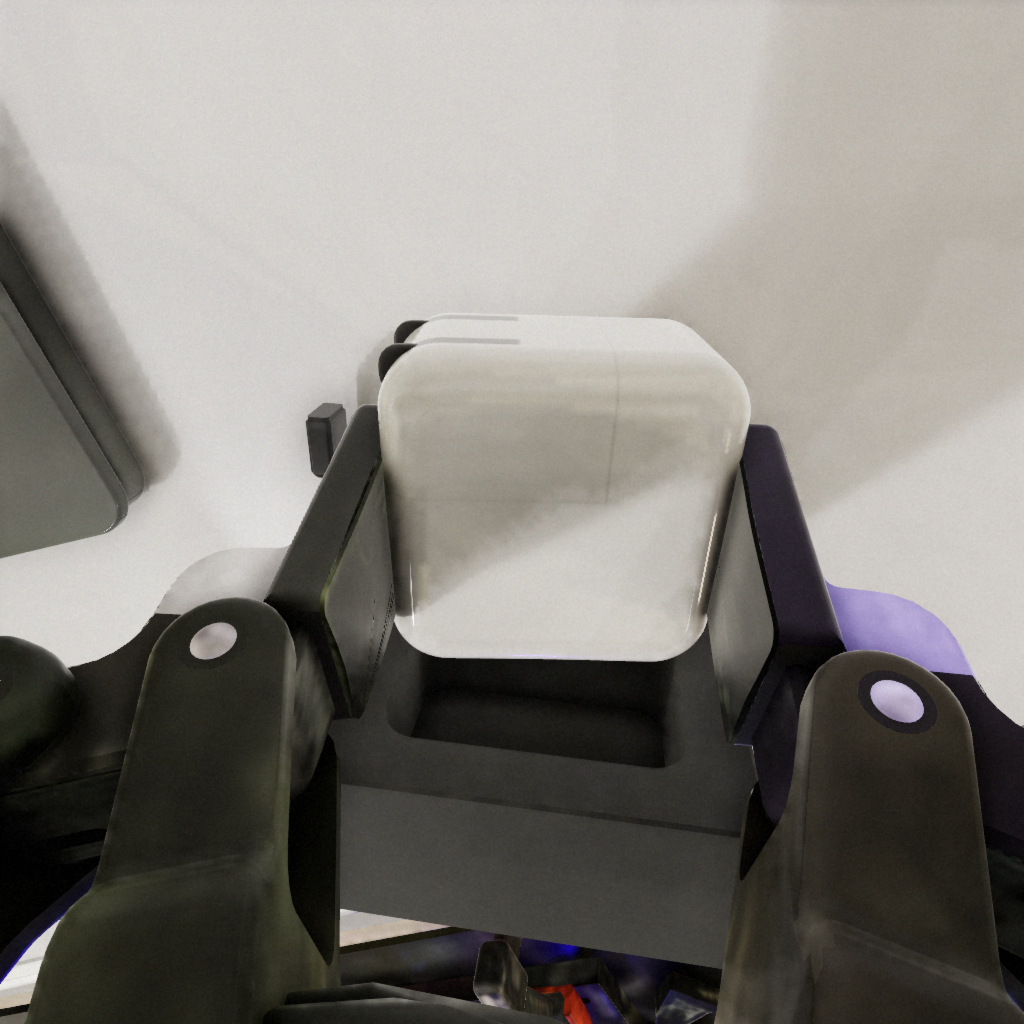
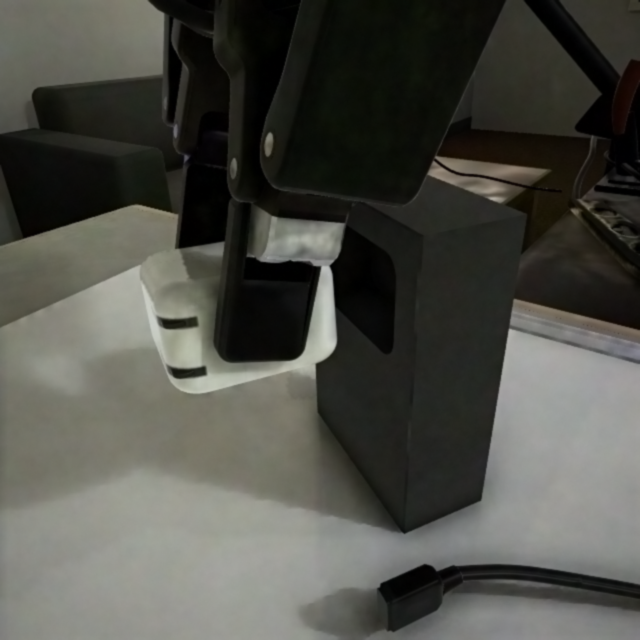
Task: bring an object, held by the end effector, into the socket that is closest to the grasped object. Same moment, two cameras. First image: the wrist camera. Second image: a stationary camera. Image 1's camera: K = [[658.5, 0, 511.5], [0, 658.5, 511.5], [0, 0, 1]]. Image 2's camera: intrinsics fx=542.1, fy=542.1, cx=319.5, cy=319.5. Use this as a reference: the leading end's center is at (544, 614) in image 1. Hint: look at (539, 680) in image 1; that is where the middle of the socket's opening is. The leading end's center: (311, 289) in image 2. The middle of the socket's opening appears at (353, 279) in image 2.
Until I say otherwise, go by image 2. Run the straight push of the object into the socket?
Not yet. Twist the object 8 degrees clockwise, as seen from its tail end. Then push it straight in.
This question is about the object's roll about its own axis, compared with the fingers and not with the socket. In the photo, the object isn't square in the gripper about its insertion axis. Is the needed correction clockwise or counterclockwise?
Clockwise
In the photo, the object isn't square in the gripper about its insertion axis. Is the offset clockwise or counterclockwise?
Counterclockwise
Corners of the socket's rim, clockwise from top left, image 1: (425, 611), (673, 638), (691, 772), (374, 732)
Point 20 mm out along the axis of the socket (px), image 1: (545, 583)
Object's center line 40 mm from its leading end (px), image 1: (560, 371)
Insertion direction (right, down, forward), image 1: [-0.03, 0.88, 0.47]
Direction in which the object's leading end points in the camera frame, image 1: [-0.03, 0.88, 0.48]
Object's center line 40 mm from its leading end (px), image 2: (172, 318)
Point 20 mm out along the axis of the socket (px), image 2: (291, 293)
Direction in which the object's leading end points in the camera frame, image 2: [0.91, -0.21, 0.34]
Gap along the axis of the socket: 13.8 mm
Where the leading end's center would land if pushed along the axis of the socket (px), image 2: (353, 279)
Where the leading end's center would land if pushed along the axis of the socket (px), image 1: (539, 680)
